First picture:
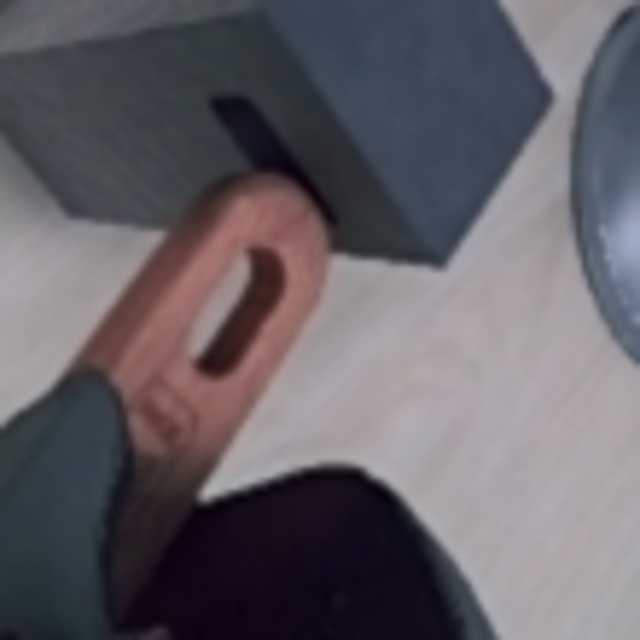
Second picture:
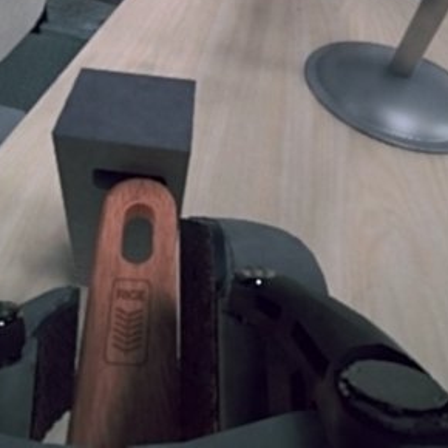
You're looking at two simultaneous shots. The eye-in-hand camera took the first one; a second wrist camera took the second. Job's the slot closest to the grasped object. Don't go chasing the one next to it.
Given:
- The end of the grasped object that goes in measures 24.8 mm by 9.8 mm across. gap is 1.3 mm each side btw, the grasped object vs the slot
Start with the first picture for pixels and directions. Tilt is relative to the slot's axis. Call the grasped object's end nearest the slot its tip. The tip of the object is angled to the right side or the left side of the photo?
It is angled to the left side.

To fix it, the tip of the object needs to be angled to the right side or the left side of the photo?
It needs to be angled to the right side.

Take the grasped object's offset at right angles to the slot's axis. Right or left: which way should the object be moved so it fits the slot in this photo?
left

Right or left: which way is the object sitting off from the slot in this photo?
right

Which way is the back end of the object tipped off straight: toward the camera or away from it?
The back end is tipped away from the camera.

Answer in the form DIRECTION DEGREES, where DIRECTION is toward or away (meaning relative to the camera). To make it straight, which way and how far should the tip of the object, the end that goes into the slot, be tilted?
away 3.7

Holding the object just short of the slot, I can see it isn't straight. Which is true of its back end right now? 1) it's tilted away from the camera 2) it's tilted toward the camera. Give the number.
1
